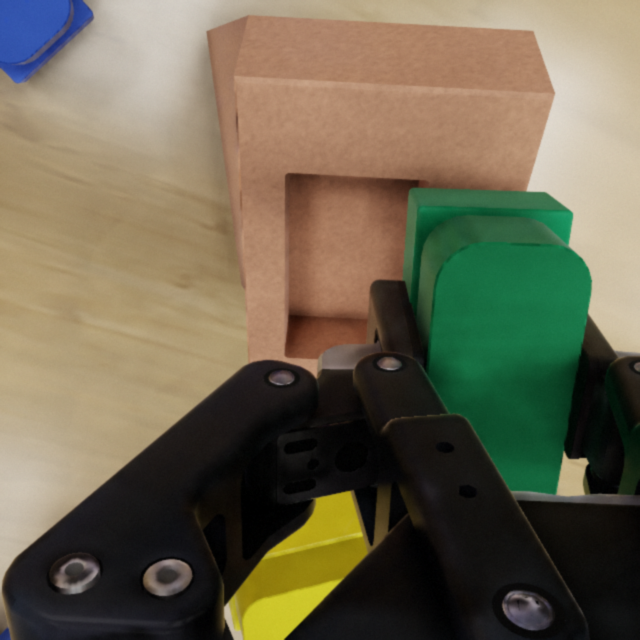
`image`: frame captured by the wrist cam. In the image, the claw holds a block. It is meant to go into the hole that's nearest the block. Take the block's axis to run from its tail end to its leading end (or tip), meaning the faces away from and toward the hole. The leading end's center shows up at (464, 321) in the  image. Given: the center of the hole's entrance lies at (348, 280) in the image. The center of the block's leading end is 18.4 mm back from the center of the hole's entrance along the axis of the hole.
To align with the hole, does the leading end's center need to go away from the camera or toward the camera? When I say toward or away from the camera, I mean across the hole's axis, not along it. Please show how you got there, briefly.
Leading end at (464, 321), hole at (348, 280)
Gap along the axis ≈ 18.4 mm
Pushed straight in, it lands at (457, 268)
Its miss has a component of 4.7 px toward the camera
Scale that way ≈ 2.84 px/mm
Offset = 4.7 / 2.84 = 1.7 mm
Final answer: Away

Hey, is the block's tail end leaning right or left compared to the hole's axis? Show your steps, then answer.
Leading end at (464, 321)
30 mm back along its center line: (489, 376)
If it were straight, that would be at (478, 425)
The difference has a component of 10.1 px right
At about 4.99 px/mm, that's 10.1 / 4.99 = 2.0 mm
Its tail end leans asin(2.0 / 30) = 4° that way, so its leading end points left
Final answer: Right

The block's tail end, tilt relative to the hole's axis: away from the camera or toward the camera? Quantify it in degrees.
Toward, 25 degrees

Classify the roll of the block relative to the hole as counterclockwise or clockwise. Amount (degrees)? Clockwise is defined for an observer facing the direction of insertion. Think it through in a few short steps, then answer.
Across its leading end, its midline runs from (399, 319) to (530, 323)
Matched to the hole, that would run from (399, 317) to (530, 324)
So it's rolled about 1° counterclockwise
Final answer: Counterclockwise, 1 degree
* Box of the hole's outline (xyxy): [284, 172, 430, 363]
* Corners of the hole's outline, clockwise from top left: (284, 172), (430, 180), (397, 363), (284, 357)
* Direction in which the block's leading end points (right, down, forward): [0.02, -0.36, 0.93]
